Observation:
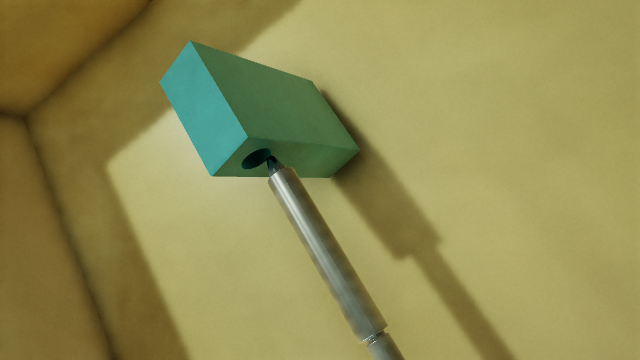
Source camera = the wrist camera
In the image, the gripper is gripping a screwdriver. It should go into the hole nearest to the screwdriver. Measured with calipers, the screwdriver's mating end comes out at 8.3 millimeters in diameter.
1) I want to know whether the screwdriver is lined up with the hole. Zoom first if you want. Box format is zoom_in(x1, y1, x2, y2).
zoom_in(230, 110, 360, 240)
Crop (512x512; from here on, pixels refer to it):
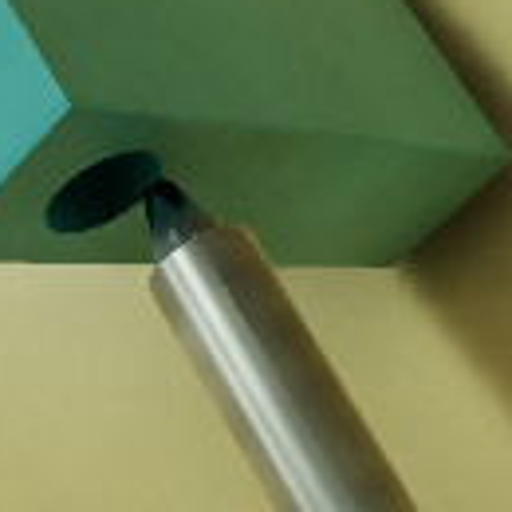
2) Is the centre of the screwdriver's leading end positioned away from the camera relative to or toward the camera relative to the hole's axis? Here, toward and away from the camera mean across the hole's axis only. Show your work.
Leading end at (153, 182), hole at (103, 192)
Gap along the axis ≈ 0.3 mm
Pushed straight in, it lands at (152, 179)
Its miss has a component of 13.1 px away from the camera
Scale that way ≈ 6.13 px/mm
Offset = 13.1 / 6.13 = 2.1 mm
=> away
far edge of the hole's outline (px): (119, 216)
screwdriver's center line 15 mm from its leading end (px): (253, 350)
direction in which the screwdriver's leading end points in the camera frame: [-0.50, -0.79, 0.36]
